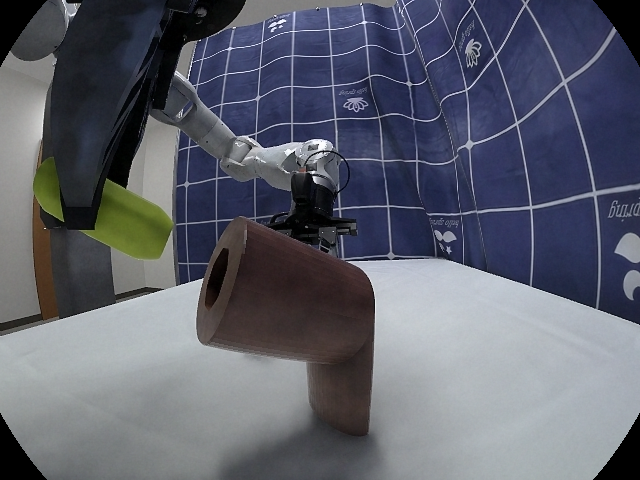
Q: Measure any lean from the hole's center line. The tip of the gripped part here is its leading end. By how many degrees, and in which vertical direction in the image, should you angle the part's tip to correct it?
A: 3° up
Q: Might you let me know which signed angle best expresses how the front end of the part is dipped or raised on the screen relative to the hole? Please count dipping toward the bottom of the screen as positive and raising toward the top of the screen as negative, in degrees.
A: +3°
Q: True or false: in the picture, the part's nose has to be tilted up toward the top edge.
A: True
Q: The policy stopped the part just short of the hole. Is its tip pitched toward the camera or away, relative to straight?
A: Its tip is pitched away from the camera.
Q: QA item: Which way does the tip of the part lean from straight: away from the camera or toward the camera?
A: The tip leans 3° away from the camera.
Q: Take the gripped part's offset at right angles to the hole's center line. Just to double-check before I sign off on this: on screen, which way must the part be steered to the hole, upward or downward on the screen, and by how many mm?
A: Downward, 5.5 mm
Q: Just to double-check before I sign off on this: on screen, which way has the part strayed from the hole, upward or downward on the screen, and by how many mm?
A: Upward, 5.5 mm
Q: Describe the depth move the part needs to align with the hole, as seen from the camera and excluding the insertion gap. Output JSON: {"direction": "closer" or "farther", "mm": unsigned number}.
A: {"direction": "closer", "mm": 8.1}
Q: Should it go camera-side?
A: Yes.
